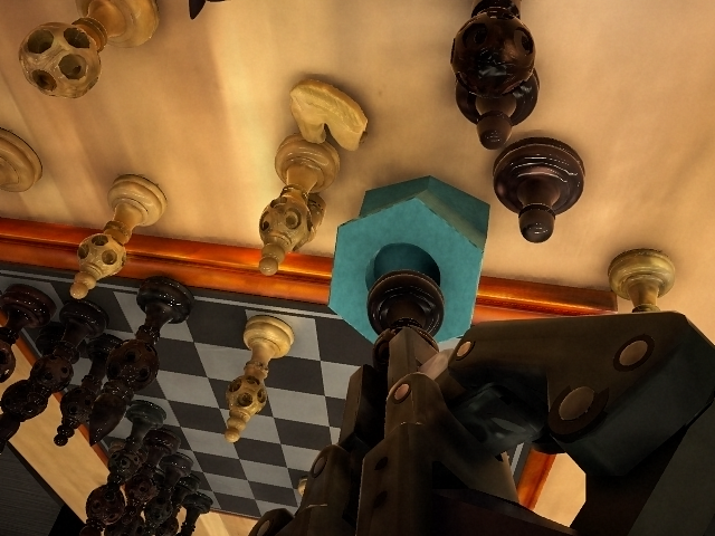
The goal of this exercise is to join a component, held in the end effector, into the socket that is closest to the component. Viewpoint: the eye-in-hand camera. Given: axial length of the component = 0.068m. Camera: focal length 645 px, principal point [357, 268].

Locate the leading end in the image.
[405, 304]

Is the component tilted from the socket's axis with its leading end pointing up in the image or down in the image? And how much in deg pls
Up, 8°

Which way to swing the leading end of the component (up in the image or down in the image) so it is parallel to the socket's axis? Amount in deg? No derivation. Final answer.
Down, 8°

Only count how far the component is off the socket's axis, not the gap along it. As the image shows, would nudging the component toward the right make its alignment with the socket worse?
Yes

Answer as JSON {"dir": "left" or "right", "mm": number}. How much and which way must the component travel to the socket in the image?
{"dir": "left", "mm": 3.7}

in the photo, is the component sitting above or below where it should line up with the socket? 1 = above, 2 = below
2

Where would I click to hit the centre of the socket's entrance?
[402, 280]

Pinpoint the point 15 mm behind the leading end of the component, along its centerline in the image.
[405, 321]

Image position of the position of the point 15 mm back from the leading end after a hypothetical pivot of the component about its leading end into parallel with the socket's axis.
[398, 315]

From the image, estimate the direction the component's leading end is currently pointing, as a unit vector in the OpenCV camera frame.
[0.07, -0.34, 0.94]

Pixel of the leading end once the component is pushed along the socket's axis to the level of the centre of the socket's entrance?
[411, 294]

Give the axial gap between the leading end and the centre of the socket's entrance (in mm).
15.3 mm

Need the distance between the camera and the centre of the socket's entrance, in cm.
25.1 cm

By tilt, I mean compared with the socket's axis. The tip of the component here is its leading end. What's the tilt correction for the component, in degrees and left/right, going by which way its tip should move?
9° right

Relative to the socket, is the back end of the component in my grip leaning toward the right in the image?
Yes
